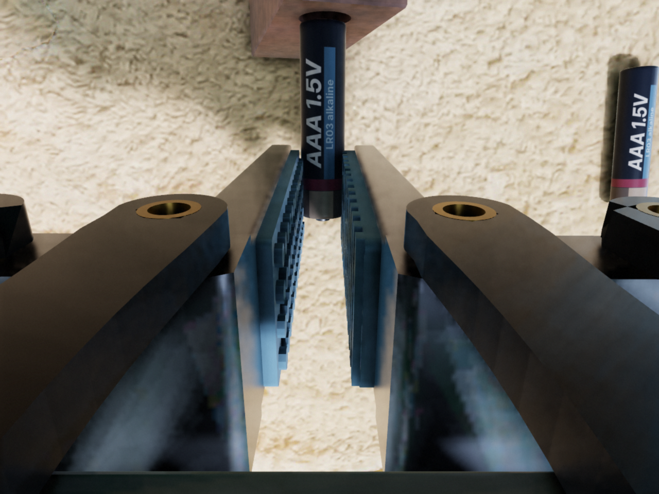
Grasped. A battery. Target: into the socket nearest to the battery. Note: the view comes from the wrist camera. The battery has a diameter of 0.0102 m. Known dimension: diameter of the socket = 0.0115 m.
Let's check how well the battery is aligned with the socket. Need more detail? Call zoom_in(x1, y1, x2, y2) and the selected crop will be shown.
zoom_in(180, 0, 420, 240)
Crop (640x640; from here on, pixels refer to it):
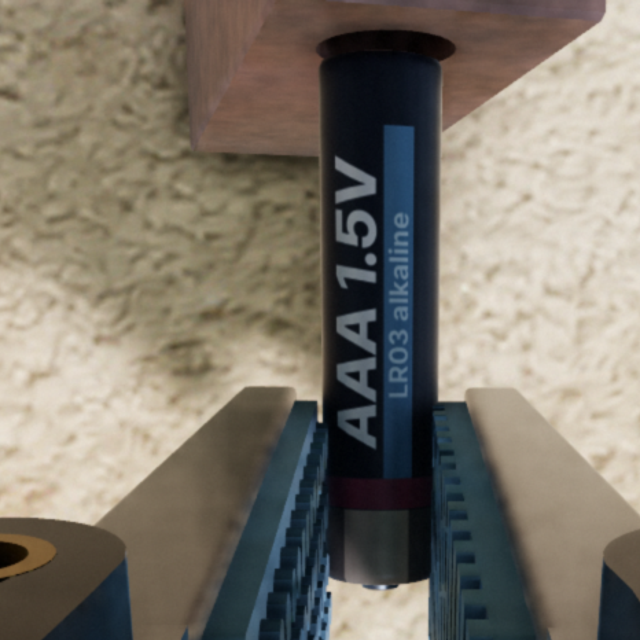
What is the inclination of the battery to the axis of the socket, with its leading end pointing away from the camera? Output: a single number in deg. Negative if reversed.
-3.2
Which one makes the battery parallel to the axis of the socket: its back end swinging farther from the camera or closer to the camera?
Closer
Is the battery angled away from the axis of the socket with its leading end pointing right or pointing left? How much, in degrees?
Right, 0.8°
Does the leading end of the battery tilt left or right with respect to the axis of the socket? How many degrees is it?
Right, 0.8°
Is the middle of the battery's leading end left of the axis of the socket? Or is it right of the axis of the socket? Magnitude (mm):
Left, 0.5 mm
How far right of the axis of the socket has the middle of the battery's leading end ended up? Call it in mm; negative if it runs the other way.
-0.5
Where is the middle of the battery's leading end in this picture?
[380, 59]
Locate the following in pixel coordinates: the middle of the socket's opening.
[385, 50]
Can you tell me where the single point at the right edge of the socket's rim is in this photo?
[456, 49]
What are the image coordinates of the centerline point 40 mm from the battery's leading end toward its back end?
[380, 539]
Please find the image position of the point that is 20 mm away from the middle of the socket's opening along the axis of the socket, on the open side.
[388, 301]
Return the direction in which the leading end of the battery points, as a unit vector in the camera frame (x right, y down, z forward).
[0.00, -0.97, -0.26]
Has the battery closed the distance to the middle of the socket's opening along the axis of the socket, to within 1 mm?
Yes
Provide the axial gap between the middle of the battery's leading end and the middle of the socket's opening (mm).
0.8 mm
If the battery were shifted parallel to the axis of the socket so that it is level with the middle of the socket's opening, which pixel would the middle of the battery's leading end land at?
[380, 49]
